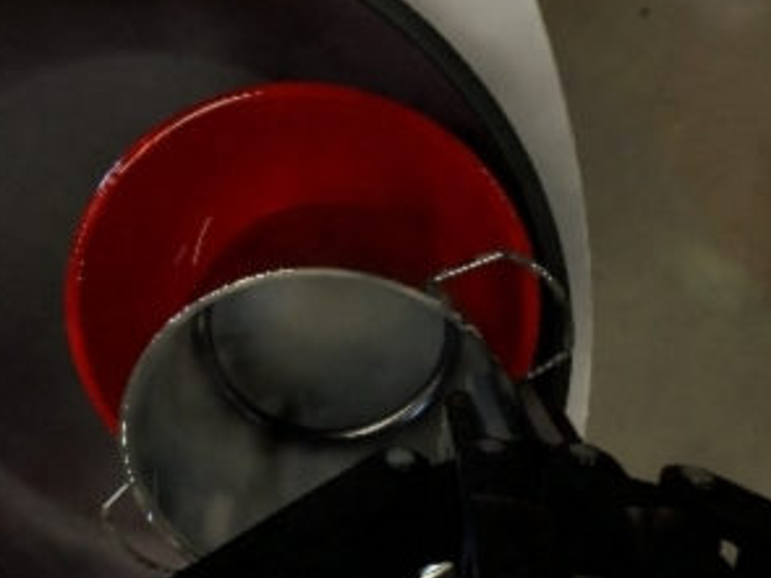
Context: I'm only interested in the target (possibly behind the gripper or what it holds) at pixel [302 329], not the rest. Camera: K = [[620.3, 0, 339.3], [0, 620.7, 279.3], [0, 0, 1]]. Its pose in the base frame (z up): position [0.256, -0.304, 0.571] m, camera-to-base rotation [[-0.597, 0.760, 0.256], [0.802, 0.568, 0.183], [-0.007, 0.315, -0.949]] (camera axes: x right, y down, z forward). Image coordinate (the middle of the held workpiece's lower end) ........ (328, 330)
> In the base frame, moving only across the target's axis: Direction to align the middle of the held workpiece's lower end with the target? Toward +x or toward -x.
+x
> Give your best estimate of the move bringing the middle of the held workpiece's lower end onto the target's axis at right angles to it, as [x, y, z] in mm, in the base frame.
[6.5, -6.4, 0.0]
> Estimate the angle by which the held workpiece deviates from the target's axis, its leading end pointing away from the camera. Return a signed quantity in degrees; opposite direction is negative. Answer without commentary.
-3
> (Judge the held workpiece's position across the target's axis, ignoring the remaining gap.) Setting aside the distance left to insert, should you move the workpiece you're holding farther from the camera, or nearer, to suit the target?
Farther
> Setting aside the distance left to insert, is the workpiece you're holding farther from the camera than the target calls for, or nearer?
Nearer
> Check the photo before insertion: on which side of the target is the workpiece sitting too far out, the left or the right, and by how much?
The right, 8.8 mm
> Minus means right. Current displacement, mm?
-8.8 mm
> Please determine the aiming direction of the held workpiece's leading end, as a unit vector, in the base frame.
[-0.05, -0.03, -1.00]
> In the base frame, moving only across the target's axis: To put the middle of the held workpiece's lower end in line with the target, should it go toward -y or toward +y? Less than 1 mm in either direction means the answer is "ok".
-y
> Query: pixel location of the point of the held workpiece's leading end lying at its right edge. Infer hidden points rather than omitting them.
(454, 344)
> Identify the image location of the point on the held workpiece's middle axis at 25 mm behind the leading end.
(325, 366)
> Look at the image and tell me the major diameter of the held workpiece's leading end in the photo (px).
256
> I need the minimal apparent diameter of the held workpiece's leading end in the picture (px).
231
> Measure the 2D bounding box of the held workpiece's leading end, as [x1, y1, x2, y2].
[200, 206, 456, 436]
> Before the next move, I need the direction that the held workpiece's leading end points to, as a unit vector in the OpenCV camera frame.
[0.01, -0.36, 0.93]
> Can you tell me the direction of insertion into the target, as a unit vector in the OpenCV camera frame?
[0.01, -0.31, 0.95]
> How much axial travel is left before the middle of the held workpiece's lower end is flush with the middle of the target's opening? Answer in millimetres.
3.5 mm
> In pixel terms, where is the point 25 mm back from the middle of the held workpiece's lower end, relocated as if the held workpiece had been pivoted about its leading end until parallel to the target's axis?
(326, 363)
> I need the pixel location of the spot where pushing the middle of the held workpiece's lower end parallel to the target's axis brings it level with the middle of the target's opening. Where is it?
(328, 326)
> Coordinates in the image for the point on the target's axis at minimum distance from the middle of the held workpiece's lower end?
(301, 333)
